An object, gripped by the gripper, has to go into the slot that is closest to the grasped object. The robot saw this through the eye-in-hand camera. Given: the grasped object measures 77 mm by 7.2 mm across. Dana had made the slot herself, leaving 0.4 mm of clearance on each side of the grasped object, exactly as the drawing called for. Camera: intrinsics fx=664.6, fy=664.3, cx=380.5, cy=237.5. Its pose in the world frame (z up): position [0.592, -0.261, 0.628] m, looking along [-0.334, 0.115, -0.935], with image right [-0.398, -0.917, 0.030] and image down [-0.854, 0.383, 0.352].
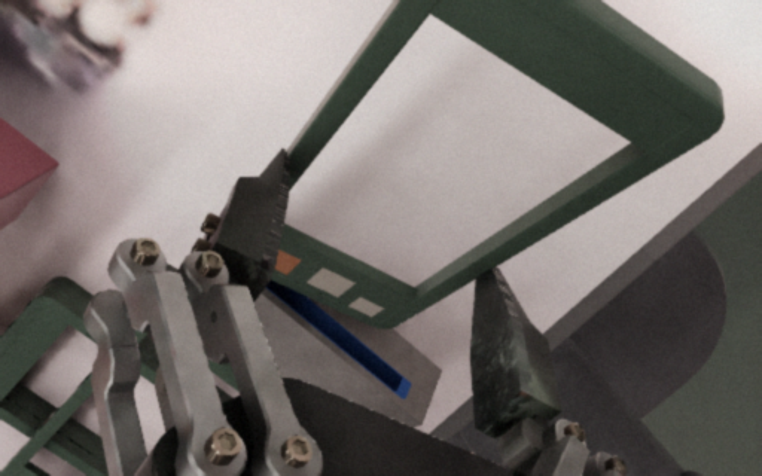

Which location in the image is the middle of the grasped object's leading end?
(307, 289)
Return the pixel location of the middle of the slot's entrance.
(332, 329)
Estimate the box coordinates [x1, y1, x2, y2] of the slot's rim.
[255, 263, 402, 392]
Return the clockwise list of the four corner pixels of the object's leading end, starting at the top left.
(231, 244), (382, 315), (378, 330), (225, 260)
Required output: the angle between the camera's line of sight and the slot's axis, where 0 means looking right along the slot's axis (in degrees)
37.5 degrees
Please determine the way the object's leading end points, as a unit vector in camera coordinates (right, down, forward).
[-0.47, 0.40, 0.79]
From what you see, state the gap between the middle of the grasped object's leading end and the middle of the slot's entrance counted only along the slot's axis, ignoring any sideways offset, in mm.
5 mm
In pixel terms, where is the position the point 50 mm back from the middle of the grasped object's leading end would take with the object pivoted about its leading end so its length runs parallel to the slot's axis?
(381, 243)
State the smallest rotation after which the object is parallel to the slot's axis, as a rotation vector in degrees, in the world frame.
[6, -2, -6]
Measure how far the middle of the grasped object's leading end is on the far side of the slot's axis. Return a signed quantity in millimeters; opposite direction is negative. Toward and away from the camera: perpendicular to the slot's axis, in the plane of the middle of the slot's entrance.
-5
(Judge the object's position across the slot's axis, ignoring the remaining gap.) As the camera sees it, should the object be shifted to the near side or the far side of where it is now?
the far side
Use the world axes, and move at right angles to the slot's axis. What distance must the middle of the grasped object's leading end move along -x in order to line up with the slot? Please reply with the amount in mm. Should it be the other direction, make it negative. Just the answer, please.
+19
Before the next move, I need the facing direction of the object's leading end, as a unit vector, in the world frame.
[-0.42, 0.67, -0.61]
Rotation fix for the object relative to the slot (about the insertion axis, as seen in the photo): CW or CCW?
CW
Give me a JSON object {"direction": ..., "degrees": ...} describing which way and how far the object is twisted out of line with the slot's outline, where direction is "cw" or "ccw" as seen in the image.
{"direction": "ccw", "degrees": 11.9}
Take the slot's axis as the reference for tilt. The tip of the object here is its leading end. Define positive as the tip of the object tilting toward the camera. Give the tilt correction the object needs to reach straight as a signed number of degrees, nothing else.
7.6
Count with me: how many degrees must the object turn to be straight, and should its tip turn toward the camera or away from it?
7.6 degrees, toward the camera.
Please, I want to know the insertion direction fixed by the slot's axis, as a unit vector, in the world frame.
[-0.32, 0.77, -0.55]
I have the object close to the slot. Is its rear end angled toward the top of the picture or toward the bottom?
Top
